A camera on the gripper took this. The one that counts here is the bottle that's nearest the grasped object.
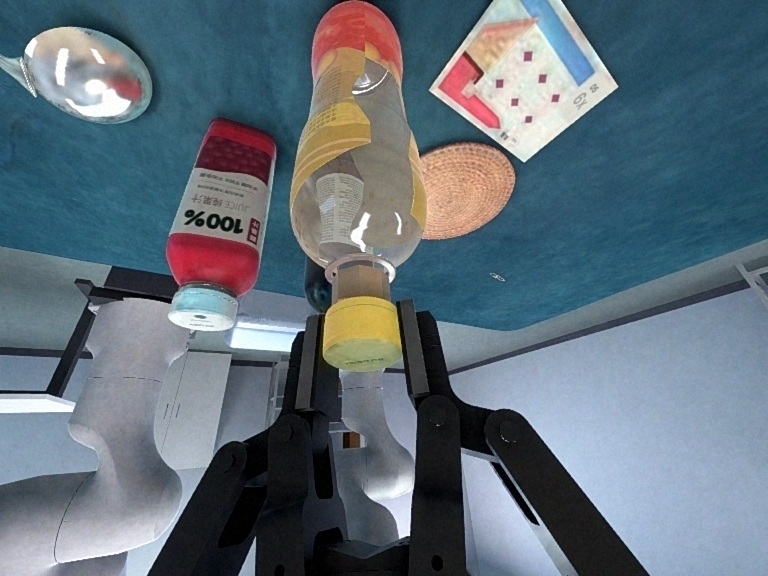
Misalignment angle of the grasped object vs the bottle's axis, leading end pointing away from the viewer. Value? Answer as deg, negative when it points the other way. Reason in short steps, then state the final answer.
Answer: Leading end at (363, 317)
10 mm back along its center line: (363, 339)
If it were straight, that would be at (363, 341)
The difference has a component of 1.4 px toward the viewer
At about 0.76 px/mm, that's 1.4 / 0.76 = 1.8 mm
Its tail end leans asin(1.8 / 10) = 10° that way, so its leading end points away from the viewer
Final answer: 10
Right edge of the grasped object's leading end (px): (399, 316)
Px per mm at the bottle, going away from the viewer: 0.9
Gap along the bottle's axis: 5.2 mm
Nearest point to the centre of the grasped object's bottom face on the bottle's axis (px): (361, 319)
